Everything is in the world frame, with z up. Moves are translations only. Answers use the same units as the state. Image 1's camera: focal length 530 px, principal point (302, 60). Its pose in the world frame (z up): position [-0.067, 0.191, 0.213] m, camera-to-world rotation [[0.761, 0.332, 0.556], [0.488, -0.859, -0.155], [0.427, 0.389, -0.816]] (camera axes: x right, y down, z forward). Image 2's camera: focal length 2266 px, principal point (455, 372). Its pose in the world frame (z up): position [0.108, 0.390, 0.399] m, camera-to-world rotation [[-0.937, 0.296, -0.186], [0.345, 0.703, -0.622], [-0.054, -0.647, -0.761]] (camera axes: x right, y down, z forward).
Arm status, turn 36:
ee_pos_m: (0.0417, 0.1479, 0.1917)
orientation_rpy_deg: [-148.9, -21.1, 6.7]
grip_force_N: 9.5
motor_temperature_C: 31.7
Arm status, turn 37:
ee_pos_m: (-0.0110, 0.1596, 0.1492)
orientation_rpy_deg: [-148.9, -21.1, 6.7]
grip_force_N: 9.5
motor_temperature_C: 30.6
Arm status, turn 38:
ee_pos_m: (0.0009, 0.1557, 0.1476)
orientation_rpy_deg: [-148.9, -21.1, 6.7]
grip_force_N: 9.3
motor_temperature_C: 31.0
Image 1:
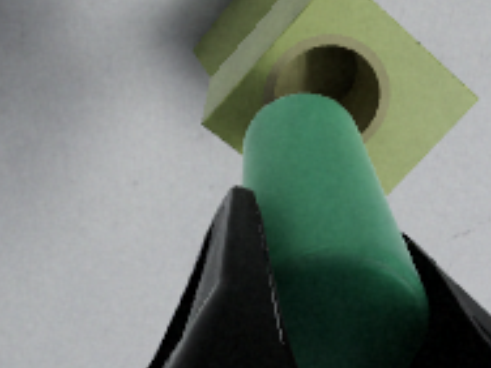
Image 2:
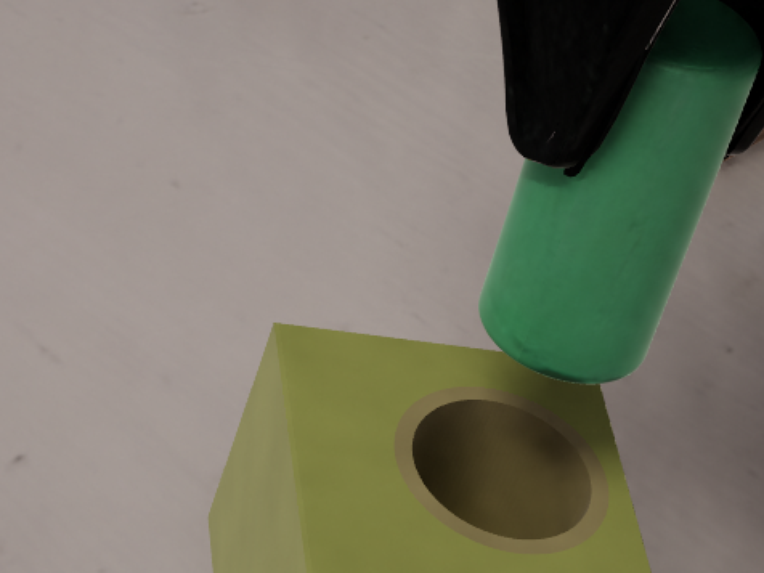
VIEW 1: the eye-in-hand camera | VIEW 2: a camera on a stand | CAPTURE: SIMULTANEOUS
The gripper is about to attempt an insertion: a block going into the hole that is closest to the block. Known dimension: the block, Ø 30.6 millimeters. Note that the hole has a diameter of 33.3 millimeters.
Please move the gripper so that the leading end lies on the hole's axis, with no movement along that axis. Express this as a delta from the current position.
(0.0064, 0.0095, 0.0025)
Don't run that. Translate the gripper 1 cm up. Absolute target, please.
(0.0009, 0.1557, 0.1576)
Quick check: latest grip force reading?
9.3 N
